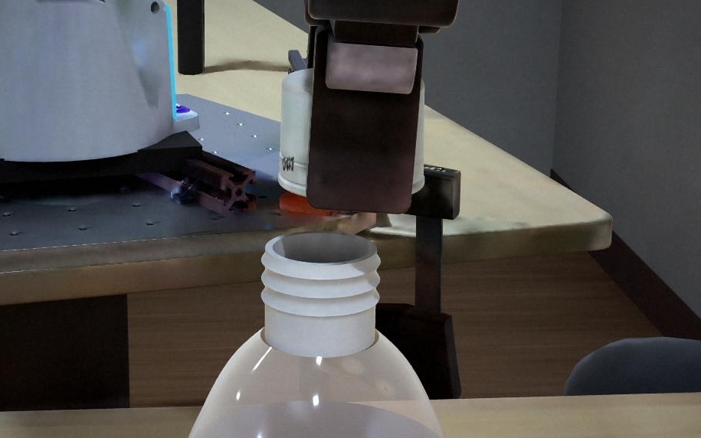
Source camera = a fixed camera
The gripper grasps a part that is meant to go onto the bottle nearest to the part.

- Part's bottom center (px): (351, 182)
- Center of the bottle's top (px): (321, 247)
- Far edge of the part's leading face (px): (350, 164)
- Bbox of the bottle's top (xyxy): [265, 230, 377, 265]
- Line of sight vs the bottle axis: 72°

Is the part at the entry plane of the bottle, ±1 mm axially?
No
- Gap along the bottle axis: 15.5 mm
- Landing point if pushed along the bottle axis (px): (349, 249)

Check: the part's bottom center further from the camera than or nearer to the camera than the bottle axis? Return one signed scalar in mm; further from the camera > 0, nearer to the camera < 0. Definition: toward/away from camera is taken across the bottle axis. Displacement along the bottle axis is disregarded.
-0.8

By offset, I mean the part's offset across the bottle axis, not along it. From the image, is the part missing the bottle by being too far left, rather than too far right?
No

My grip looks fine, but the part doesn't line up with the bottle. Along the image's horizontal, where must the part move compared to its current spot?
To the left of it.

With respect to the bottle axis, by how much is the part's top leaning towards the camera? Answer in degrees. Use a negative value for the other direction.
0
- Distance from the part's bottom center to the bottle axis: 6.4 mm
